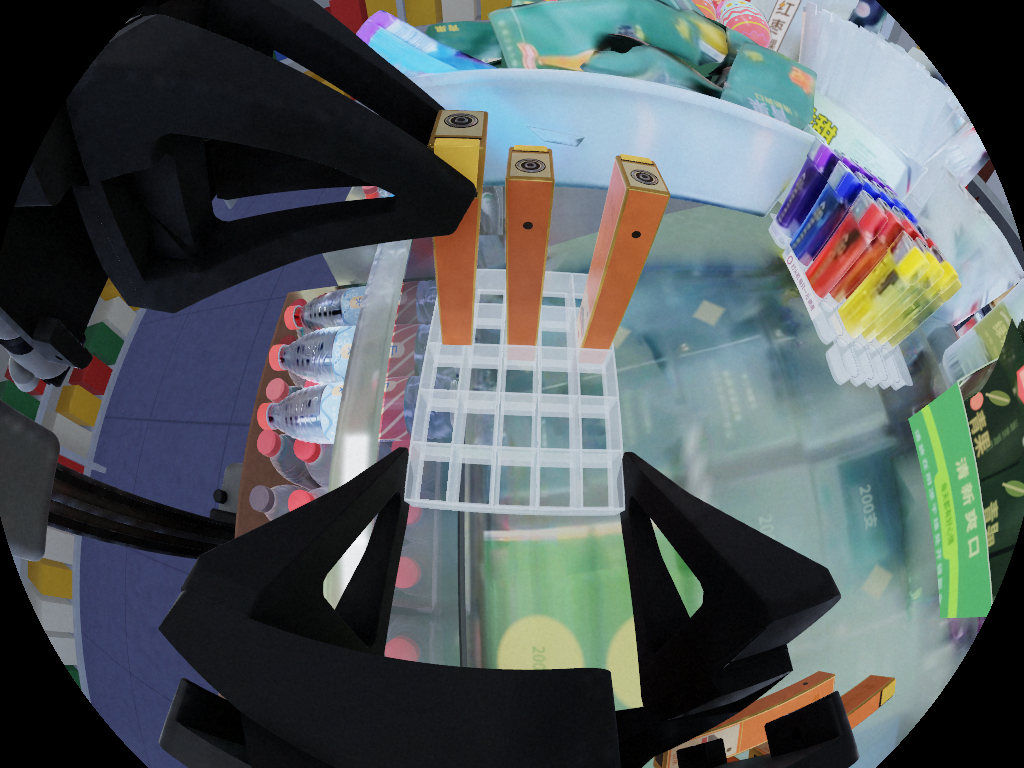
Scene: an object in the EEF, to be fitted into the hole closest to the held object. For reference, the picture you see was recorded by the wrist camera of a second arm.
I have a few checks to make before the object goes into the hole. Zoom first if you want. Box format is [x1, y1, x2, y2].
[370, 170, 590, 390]
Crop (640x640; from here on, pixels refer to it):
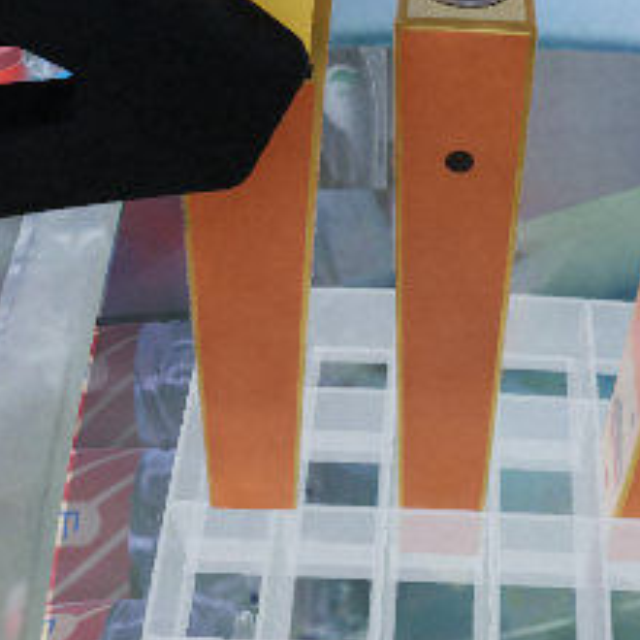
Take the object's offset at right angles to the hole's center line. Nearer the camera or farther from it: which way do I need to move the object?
Farther from it.
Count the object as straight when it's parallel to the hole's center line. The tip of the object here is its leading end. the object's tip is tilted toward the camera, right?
no
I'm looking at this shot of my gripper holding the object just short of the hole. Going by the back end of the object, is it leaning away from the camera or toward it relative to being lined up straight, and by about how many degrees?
Toward the camera, 6°
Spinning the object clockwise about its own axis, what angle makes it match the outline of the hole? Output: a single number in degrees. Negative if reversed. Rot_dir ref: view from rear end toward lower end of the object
4
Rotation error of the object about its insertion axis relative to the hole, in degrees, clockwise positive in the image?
-4
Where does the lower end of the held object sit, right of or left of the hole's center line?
right
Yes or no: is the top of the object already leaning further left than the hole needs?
no
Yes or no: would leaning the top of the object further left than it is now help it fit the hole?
yes
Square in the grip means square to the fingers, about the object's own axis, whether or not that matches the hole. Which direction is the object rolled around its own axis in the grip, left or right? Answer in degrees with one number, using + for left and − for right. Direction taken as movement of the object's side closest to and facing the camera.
1
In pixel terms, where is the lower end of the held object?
(256, 452)
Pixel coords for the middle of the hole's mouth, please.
(231, 443)
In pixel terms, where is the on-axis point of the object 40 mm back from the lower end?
(255, 243)
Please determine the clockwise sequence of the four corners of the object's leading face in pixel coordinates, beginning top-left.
(218, 396), (302, 398), (298, 513), (209, 510)
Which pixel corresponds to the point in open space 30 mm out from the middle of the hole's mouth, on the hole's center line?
(195, 284)
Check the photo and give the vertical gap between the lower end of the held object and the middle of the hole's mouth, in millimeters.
1.5 mm
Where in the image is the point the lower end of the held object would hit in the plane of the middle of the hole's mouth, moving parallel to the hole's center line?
(258, 459)
